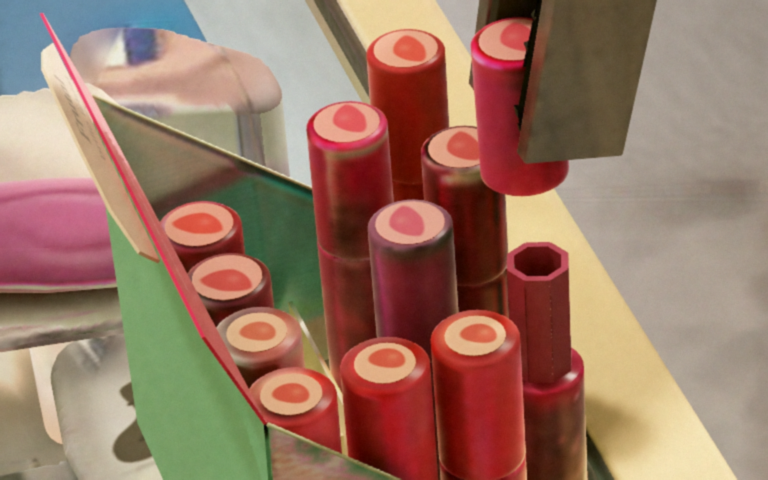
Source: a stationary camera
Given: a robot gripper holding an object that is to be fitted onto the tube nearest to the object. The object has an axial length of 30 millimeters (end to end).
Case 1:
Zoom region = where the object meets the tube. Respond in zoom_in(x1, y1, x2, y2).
zoom_in(300, 0, 740, 440)
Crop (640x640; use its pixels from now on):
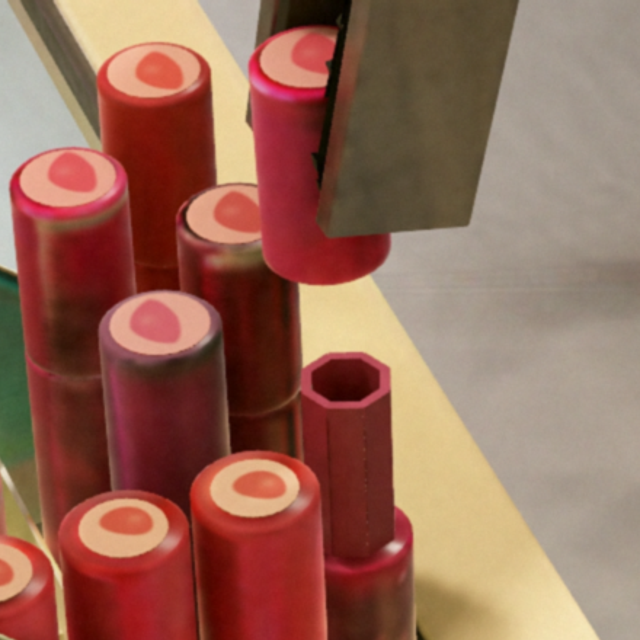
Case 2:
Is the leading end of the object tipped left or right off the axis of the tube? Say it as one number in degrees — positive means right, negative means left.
1
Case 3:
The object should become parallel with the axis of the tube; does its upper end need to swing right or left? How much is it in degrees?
1° right
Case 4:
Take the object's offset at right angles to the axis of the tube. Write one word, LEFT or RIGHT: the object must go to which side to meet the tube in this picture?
RIGHT
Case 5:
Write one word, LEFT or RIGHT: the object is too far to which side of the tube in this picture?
LEFT
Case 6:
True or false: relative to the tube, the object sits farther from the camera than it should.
False
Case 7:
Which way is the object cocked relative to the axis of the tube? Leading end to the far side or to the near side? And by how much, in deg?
1° to the near side
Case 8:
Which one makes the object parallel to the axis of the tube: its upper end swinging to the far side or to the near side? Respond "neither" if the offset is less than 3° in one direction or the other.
neither
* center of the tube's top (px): [345, 379]
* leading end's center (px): [326, 249]
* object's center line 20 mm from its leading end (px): [318, 123]
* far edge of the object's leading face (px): [325, 212]
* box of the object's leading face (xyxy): [262, 212, 391, 288]
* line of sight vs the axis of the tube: 51°
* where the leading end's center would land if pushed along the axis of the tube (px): [332, 385]
